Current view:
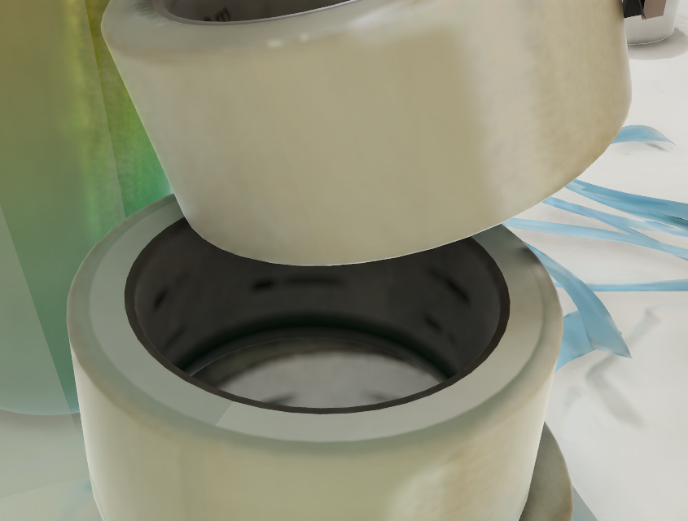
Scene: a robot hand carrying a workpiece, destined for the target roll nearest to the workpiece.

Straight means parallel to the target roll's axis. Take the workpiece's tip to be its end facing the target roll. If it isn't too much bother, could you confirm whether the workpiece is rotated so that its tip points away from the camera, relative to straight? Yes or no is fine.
Yes

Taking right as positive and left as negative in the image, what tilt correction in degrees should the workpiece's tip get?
-19°

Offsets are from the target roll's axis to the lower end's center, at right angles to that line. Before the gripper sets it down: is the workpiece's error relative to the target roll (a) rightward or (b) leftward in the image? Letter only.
a

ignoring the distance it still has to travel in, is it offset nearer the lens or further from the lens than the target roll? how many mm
further from the lens, 36.0 mm

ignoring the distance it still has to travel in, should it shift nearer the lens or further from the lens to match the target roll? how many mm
nearer the lens, 36.0 mm

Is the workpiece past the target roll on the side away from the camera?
Yes
